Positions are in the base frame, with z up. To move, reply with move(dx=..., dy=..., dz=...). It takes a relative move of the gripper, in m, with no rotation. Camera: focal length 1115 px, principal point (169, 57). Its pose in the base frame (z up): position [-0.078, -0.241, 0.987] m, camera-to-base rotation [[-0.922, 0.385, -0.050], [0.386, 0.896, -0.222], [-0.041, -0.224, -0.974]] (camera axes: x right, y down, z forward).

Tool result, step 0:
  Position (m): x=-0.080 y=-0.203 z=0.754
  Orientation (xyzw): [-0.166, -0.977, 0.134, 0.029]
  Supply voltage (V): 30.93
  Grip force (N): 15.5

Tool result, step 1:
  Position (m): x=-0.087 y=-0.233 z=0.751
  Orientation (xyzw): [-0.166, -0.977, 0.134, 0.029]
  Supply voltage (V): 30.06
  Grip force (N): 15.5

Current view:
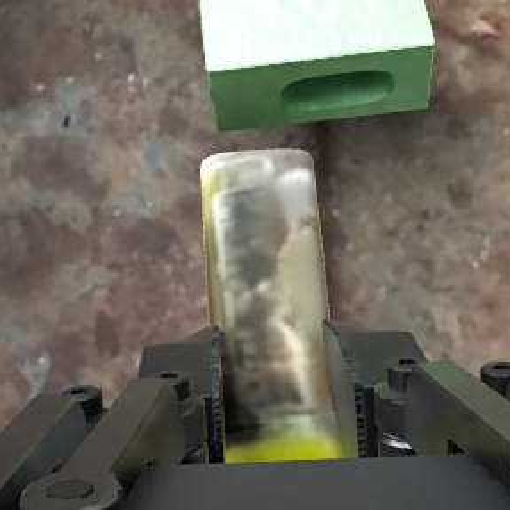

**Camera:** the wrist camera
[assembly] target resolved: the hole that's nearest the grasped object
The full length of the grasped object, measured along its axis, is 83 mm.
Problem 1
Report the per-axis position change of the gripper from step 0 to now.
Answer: x=-0.007 y=-0.030 z=-0.003
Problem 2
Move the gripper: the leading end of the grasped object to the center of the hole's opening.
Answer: move(dx=-0.022, dy=-0.006, dz=0.002)
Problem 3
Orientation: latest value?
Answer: [-0.166, -0.977, 0.134, 0.029]
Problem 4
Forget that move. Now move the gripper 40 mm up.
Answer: move(dx=0.000, dy=0.000, dz=0.040)
